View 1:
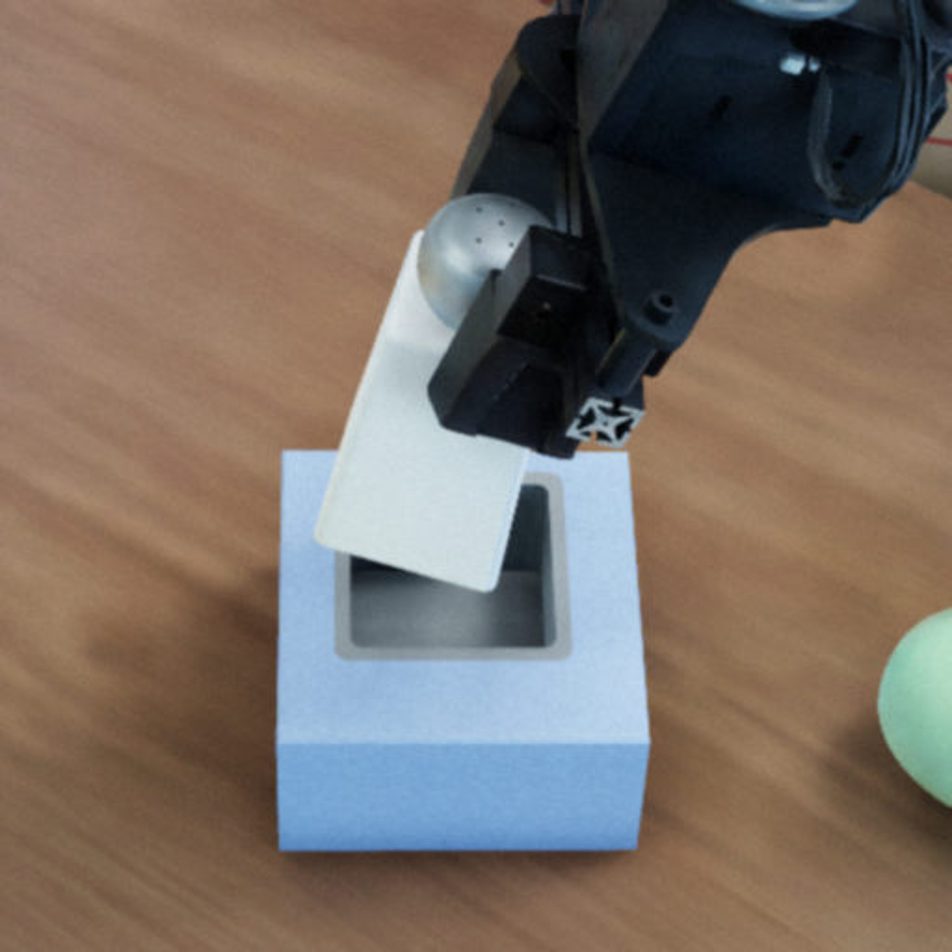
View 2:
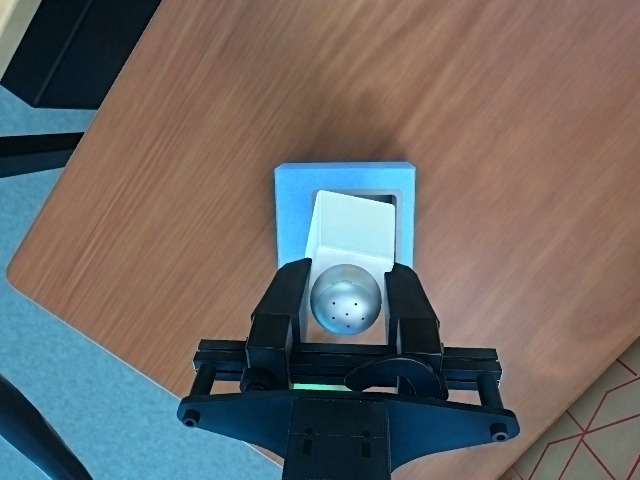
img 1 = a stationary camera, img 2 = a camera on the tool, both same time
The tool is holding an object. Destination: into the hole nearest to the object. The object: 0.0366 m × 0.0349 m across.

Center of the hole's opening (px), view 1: (451, 564)
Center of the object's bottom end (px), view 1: (421, 500)
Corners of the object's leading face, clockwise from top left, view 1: (352, 406), (527, 456), (492, 597), (310, 545)
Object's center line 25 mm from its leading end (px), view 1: (447, 412)
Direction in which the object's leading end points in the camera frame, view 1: [-0.20, 0.64, 0.74]
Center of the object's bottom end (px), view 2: (349, 230)
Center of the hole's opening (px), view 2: (356, 231)
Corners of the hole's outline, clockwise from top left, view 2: (317, 195), (396, 194), (395, 267), (318, 267)
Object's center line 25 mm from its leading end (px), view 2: (348, 252)
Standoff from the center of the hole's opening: 24 mm
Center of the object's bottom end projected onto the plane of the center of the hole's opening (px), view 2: (349, 220)
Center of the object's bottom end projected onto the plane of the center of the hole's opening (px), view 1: (418, 580)

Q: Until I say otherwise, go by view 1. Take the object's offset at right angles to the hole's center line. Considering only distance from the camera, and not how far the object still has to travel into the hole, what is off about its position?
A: It is too close to the camera

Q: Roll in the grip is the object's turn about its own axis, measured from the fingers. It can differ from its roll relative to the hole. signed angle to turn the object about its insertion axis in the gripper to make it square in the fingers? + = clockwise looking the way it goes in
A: -12°

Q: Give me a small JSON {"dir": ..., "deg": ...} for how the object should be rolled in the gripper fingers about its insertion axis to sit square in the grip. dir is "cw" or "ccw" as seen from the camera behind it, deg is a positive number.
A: {"dir": "ccw", "deg": 12}

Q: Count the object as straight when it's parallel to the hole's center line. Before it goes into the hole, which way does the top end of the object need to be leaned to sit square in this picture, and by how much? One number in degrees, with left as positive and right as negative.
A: 10°

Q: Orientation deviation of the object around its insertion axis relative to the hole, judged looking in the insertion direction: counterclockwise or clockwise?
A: clockwise
